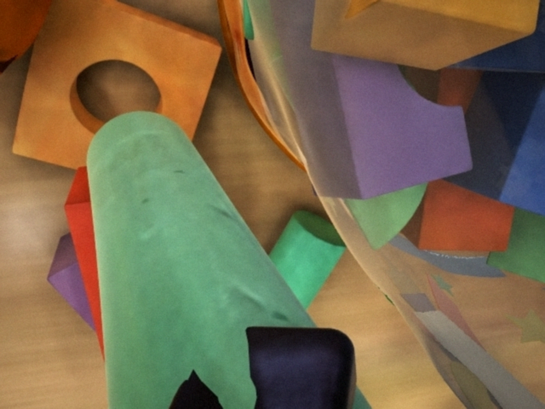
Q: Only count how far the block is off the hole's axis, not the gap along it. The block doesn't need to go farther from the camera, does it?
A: No, it doesn't.

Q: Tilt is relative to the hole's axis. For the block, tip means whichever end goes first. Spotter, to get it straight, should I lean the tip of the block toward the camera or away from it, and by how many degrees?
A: Toward the camera, 4°

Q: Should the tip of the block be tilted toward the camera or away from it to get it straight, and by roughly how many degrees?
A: Toward the camera, 4°

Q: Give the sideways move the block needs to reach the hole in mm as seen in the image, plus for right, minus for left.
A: -12 mm

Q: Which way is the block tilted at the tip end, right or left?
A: Left

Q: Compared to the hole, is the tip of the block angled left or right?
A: Left.
